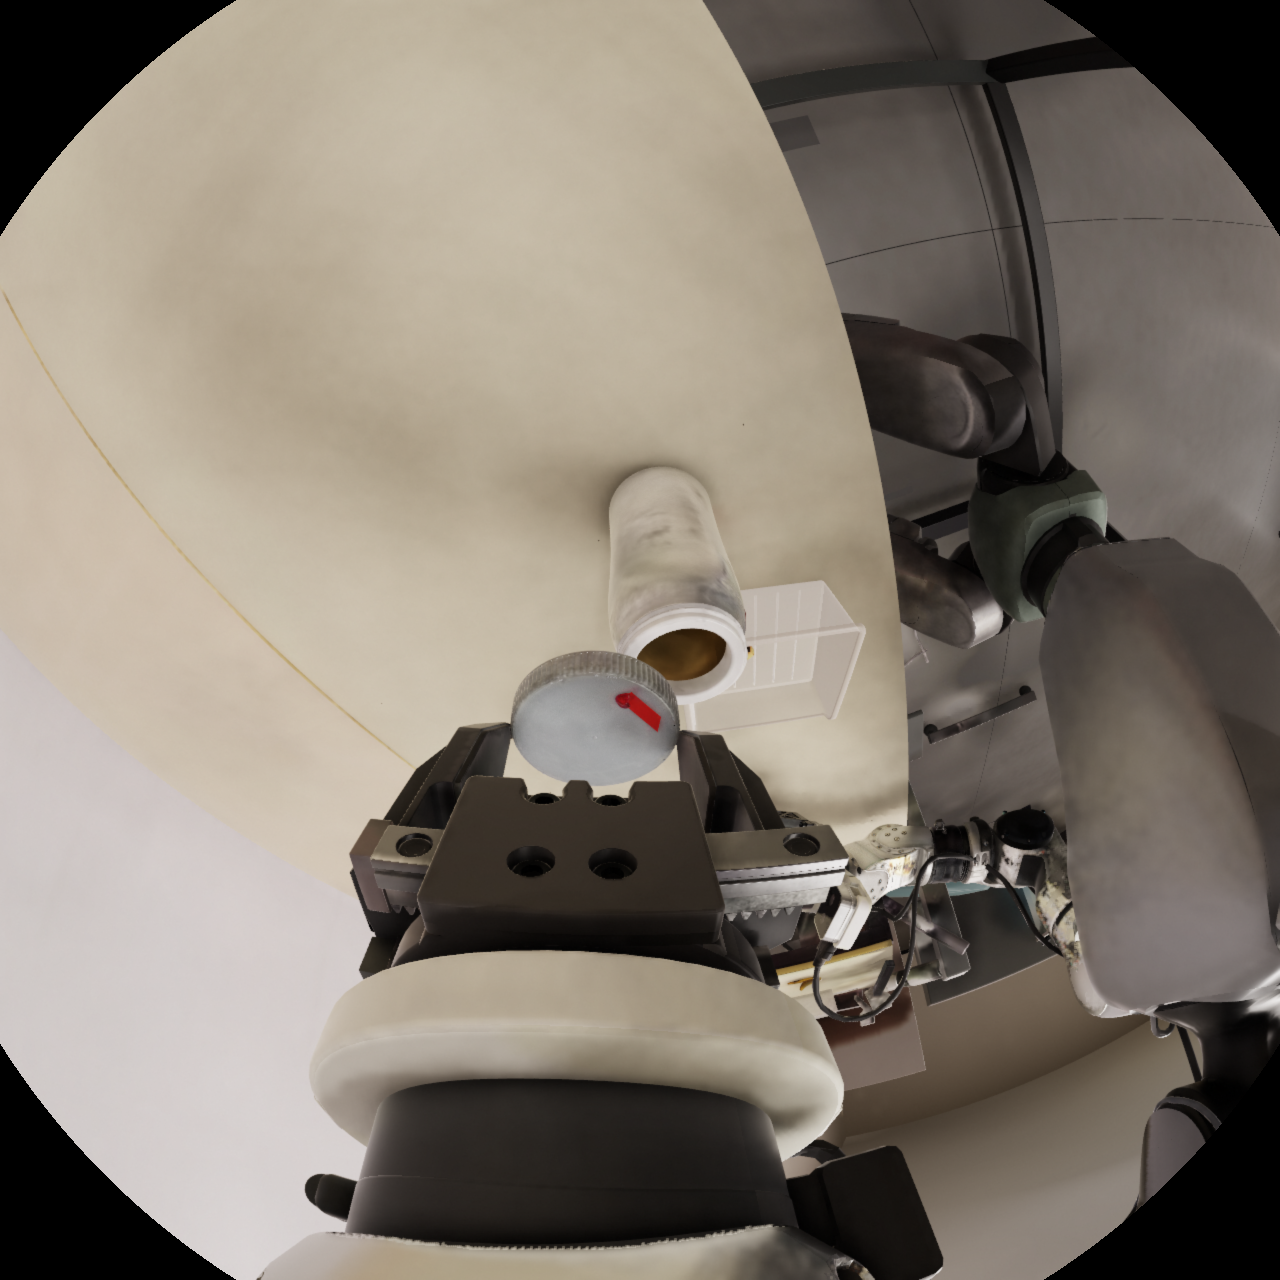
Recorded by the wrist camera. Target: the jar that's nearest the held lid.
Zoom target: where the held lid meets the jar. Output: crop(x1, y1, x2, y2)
crop(280, 390, 850, 960)
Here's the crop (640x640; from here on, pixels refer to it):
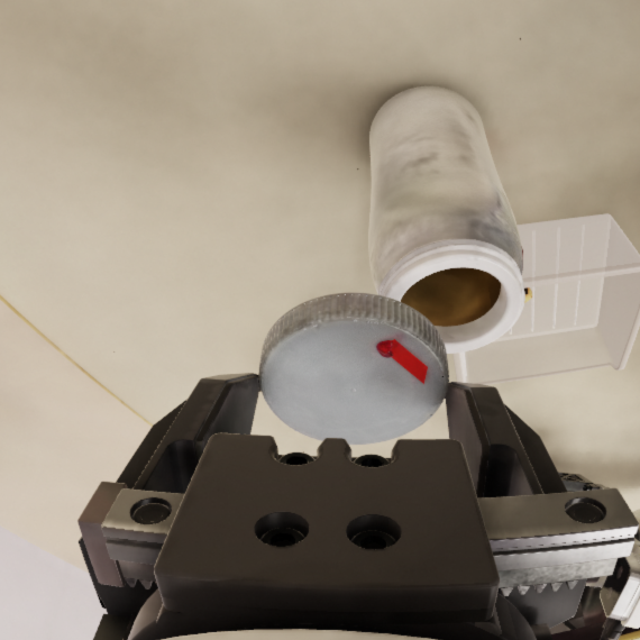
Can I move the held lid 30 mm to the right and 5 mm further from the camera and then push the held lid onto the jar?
No. Tilt the held lid's rear end 6° further from the camera, pivoting on its leading end. Then make that move, and push it straight on.
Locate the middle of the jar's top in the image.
[453, 309]
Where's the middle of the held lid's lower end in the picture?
[354, 364]
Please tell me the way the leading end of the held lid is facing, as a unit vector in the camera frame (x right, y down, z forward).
[-0.05, -0.60, 0.80]
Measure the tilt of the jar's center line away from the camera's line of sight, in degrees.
46°
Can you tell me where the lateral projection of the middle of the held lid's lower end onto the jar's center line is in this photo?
[461, 369]
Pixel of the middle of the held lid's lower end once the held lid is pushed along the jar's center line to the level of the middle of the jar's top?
[354, 303]
